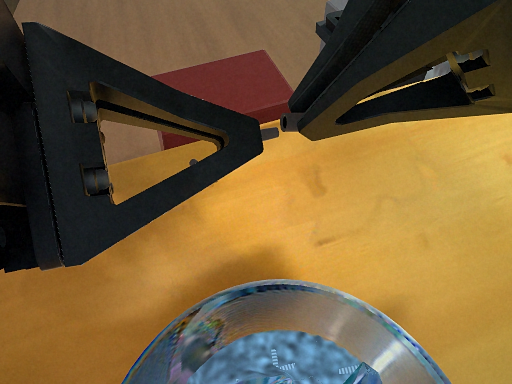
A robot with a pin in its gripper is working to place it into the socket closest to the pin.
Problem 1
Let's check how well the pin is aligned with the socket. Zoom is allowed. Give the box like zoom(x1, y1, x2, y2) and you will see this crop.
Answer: zoom(240, 80, 340, 180)
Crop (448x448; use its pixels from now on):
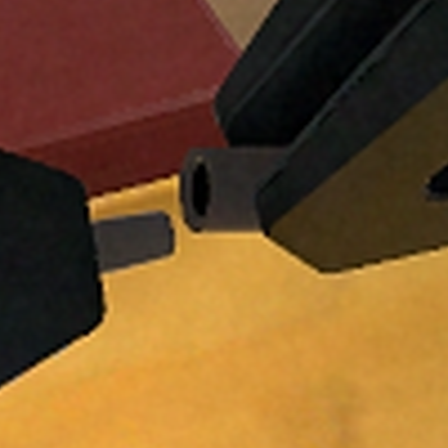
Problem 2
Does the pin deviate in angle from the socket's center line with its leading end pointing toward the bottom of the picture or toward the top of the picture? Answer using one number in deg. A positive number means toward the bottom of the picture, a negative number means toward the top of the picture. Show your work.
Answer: Leading end at (165, 233)
10 mm back along its center line: (71, 253)
If it were straight, that would be at (68, 235)
The difference has a component of 17.3 px toward the bottom of the picture
At about 10.62 px/mm, that's 17.3 / 10.62 = 1.6 mm
Its rear end leans asin(1.6 / 10) = 9° that way, so its leading end points toward the top of the picture
So: -9
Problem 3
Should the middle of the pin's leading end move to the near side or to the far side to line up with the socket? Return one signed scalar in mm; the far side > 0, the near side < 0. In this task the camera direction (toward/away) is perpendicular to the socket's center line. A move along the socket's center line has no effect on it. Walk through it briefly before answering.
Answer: Leading end at (165, 233), socket at (195, 190)
Gap along the axis ≈ 3.8 mm
Pushed straight in, it lands at (201, 232)
Its miss has a component of 5.7 px to the near side
Scale that way ≈ 4.13 px/mm
Offset = 5.7 / 4.13 = 1.4 mm
So: 1.4
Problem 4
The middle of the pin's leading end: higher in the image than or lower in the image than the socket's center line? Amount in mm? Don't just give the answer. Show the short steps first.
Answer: Leading end at (165, 233), socket at (195, 190)
Gap along the axis ≈ 3.8 mm
Pushed straight in, it lands at (201, 232)
Its miss has a component of 42.7 px toward the bottom of the picture
Scale that way ≈ 10.32 px/mm
Offset = 42.7 / 10.32 = 4.1 mm
So: Lower, 4.1 mm
